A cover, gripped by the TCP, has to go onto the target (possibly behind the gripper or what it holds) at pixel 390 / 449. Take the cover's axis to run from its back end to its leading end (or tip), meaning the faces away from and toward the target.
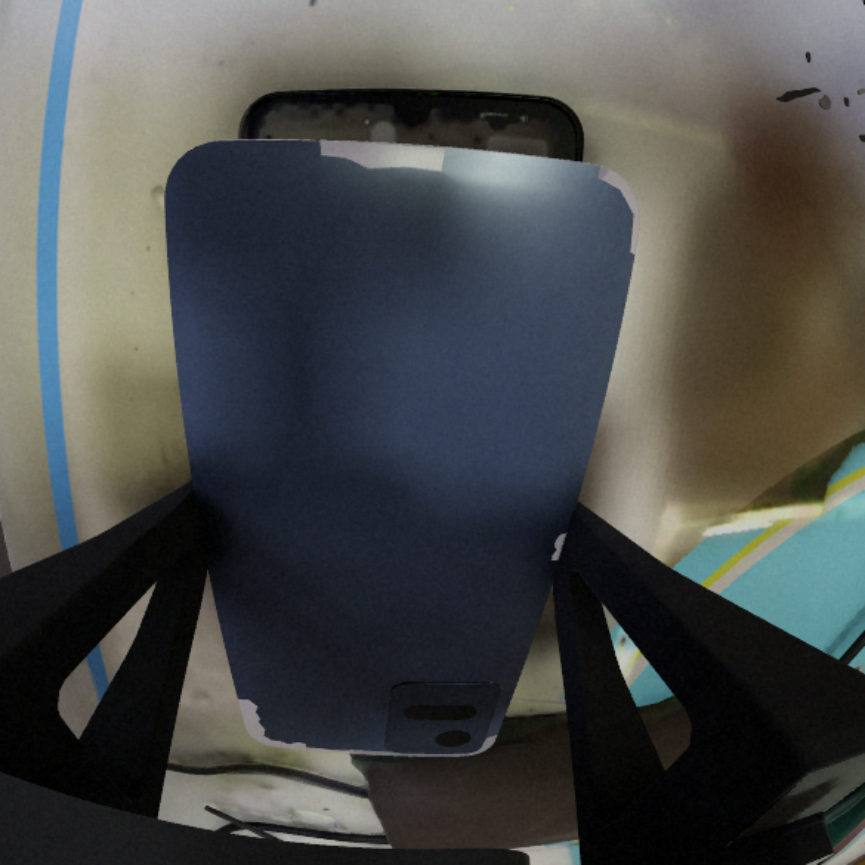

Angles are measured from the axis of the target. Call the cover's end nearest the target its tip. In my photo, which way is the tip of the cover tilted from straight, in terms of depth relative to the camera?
Toward the camera

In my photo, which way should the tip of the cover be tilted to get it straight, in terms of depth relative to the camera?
Away from the camera

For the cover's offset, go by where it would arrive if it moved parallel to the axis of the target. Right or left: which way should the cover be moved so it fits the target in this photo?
left

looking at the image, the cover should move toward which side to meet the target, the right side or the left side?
the left side

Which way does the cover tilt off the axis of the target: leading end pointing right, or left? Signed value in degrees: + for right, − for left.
-10

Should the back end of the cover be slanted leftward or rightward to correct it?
It should be slanted leftward.

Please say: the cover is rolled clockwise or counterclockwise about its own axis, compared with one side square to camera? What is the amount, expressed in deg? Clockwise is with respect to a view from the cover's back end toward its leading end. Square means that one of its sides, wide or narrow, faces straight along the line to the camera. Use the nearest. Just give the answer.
Clockwise, 1 degree

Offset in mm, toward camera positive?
-12 mm

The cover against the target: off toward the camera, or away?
away

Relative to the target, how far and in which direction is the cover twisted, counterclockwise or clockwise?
It's twisted 2° clockwise.

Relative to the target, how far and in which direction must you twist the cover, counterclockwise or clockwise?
Twist it 2° counterclockwise.
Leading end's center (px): x=381, y=564
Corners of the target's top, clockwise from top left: x=237, y=92, x=586, y=98, x=509, y=710, x=256, y=677
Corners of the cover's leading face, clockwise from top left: x=165, y=141, x=645, y=172, x=491, y=747, x=248, y=735
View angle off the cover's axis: 44 degrees
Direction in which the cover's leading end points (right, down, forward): [0.00, -0.44, 0.90]
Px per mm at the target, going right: 4.2
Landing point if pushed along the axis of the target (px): x=399, y=500
